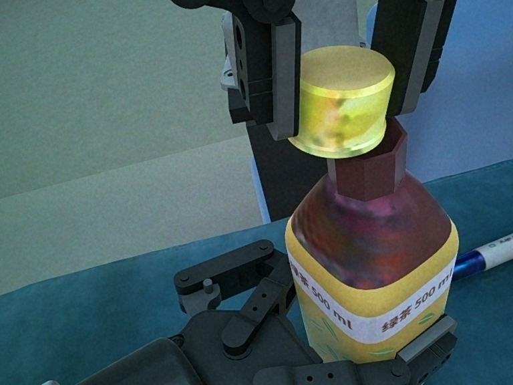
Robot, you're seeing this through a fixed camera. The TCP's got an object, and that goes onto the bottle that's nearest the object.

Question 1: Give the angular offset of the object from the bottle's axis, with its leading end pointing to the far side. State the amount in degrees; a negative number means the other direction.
-4
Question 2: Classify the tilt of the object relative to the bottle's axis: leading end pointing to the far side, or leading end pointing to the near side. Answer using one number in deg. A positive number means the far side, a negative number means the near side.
-4
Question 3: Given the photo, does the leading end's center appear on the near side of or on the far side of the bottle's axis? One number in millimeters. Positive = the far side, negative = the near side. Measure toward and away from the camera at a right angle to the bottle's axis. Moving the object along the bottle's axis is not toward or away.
-2.9
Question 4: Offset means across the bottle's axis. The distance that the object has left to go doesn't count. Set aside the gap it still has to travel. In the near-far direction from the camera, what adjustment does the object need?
Move it farther from the camera.
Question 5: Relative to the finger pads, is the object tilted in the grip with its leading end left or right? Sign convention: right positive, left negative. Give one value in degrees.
0
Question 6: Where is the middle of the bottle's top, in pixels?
(364, 134)
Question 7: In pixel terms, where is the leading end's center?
(333, 128)
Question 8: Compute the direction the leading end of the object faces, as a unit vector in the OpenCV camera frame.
[0.03, 0.72, 0.70]
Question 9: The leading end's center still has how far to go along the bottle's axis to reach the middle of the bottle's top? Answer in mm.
6.4 mm
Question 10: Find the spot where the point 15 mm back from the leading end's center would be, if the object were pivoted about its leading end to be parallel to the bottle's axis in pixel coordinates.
(330, 90)
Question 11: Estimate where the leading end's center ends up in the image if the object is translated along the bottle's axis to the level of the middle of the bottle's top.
(334, 142)
